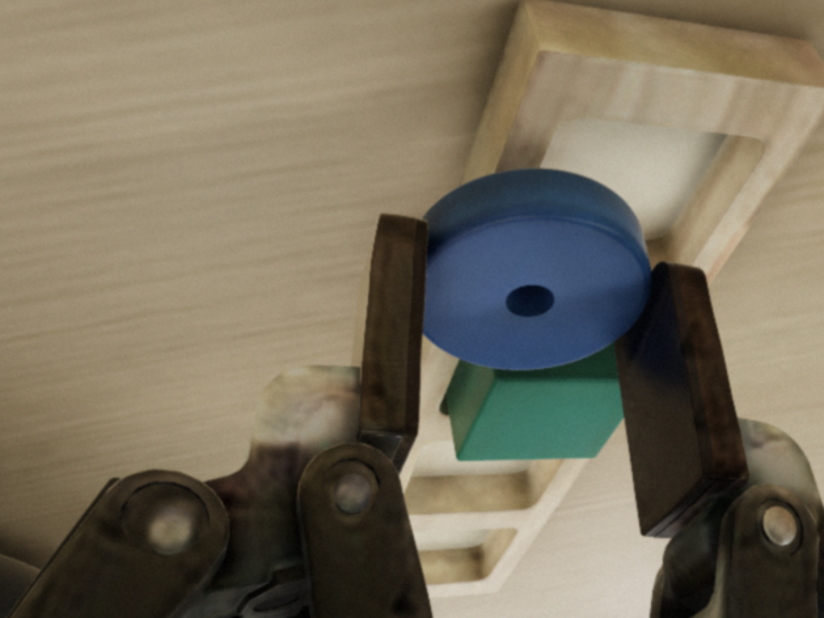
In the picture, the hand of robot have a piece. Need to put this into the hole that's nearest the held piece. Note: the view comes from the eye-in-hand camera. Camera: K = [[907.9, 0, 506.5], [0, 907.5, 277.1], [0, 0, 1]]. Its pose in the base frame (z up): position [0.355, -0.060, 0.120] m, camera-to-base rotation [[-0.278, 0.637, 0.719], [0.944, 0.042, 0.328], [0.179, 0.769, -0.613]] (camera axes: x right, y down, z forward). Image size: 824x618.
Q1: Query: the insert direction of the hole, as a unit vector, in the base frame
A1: [0.00, 0.00, -1.00]

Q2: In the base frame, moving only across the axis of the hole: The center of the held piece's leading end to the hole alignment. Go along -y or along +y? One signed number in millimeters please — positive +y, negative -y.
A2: 23.4

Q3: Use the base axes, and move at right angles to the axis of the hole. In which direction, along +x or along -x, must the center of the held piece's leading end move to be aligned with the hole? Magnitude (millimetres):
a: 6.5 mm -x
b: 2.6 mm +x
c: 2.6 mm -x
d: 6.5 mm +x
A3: b

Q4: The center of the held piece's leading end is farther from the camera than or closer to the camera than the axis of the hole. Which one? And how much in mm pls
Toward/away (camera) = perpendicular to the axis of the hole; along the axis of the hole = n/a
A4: closer, 14.3 mm

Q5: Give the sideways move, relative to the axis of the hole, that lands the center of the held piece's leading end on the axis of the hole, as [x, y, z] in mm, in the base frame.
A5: [2.6, 23.4, 0.0]

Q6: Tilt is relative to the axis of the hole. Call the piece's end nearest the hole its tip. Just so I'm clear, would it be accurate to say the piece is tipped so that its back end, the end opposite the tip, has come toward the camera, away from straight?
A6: Yes

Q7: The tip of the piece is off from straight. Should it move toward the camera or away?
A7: toward

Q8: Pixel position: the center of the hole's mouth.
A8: [628, 210]

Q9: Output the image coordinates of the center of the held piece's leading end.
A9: [525, 252]

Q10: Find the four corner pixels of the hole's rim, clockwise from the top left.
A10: [561, 116], [774, 139], [680, 283], [494, 275]

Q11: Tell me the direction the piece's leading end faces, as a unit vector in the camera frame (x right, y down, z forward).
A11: [-0.06, -0.74, 0.67]

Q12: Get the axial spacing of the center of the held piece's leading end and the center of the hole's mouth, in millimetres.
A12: 14.0 mm

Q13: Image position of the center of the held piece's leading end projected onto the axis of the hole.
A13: [649, 269]

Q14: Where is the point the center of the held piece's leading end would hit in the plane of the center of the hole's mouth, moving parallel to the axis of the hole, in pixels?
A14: [509, 190]

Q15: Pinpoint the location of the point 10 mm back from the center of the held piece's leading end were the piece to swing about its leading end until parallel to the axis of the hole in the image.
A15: [537, 301]
